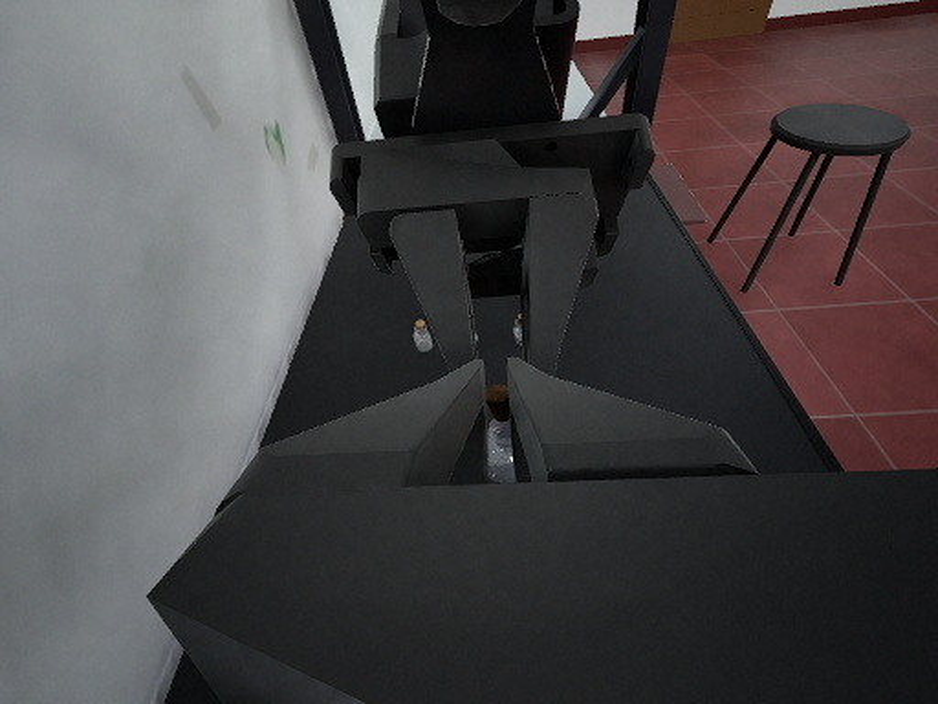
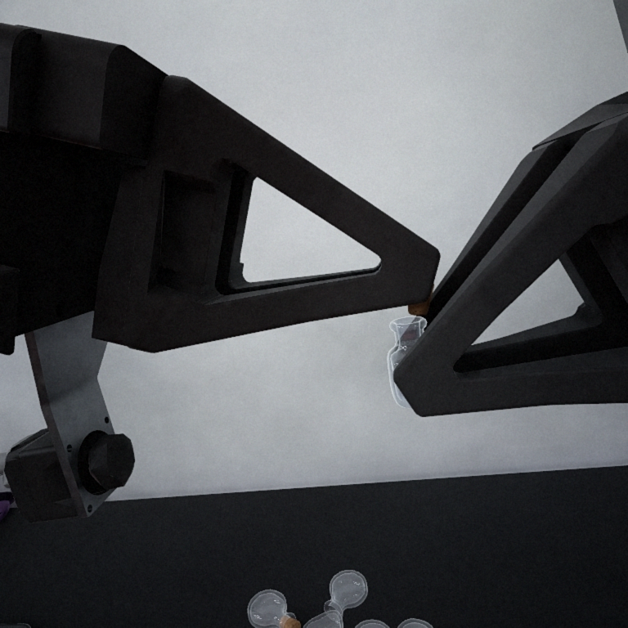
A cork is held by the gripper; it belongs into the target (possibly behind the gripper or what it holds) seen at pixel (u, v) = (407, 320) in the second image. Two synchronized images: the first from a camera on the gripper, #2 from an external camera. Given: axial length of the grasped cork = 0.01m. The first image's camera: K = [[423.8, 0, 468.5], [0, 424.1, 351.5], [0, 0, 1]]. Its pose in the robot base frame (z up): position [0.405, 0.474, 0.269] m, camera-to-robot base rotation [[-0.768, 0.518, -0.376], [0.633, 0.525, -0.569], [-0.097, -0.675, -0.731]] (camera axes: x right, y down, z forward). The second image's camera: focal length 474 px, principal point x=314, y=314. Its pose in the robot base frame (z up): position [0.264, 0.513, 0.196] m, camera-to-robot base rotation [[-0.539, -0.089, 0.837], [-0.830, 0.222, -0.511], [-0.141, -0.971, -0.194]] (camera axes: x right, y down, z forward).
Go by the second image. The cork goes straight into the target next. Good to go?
Not yet. Swing the cork's back end 9° left and 11° toward the camera, pivoting on its leading end. Move the cork 3.0 mm left and 0.7 mm toward the camera. Then push it straight in.
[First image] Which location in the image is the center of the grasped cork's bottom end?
x=504, y=416
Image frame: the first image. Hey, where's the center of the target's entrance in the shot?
x=506, y=427
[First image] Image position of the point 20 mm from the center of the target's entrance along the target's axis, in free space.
x=504, y=384
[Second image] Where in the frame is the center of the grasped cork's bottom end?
x=417, y=315
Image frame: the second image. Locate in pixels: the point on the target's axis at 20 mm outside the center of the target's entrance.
x=400, y=250
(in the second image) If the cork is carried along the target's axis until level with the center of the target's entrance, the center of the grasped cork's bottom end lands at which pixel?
x=418, y=319
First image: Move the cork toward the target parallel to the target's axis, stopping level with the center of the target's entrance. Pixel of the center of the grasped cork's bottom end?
x=504, y=419
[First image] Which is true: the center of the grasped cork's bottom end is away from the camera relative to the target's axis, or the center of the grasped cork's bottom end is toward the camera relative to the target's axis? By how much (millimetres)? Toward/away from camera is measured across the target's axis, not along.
3.0 mm away
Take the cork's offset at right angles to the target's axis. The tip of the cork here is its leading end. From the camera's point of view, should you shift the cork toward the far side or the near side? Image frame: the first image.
The near side
